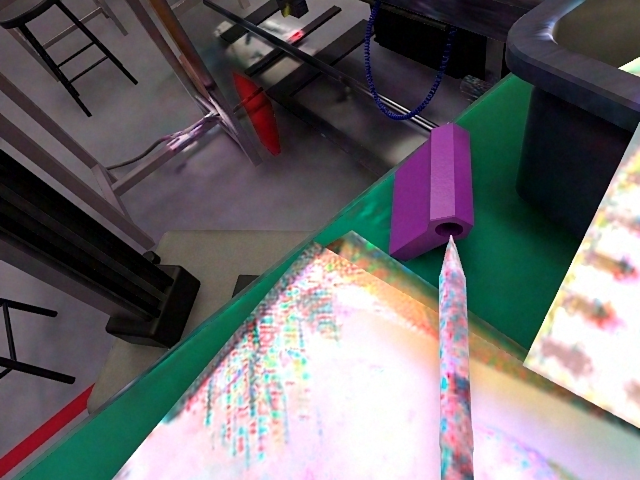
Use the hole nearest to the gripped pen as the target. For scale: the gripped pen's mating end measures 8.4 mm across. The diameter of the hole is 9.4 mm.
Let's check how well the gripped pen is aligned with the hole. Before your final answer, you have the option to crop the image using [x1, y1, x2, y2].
[380, 200, 520, 340]
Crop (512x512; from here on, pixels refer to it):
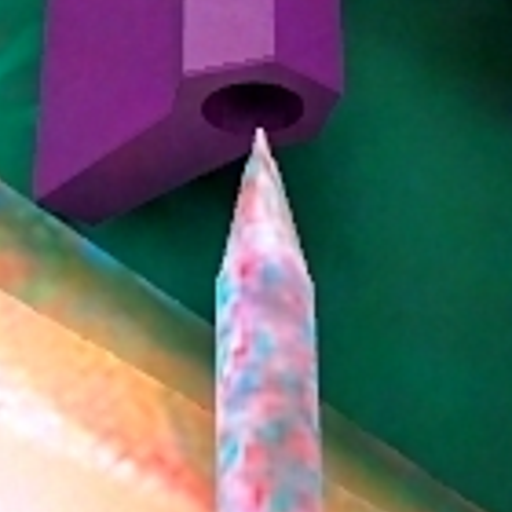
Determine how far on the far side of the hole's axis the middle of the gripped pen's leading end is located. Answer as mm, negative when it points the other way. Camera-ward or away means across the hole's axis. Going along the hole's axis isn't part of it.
-0.4
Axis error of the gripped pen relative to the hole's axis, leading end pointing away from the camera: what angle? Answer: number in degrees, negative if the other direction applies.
-4
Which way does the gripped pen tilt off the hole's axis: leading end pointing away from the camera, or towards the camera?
towards
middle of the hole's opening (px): (252, 109)
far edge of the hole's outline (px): (252, 135)
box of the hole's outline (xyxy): [201, 82, 304, 134]
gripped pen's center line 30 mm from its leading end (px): (269, 436)
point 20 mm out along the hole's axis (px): (254, 296)
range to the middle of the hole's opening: 14.7 cm
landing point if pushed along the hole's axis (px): (259, 106)
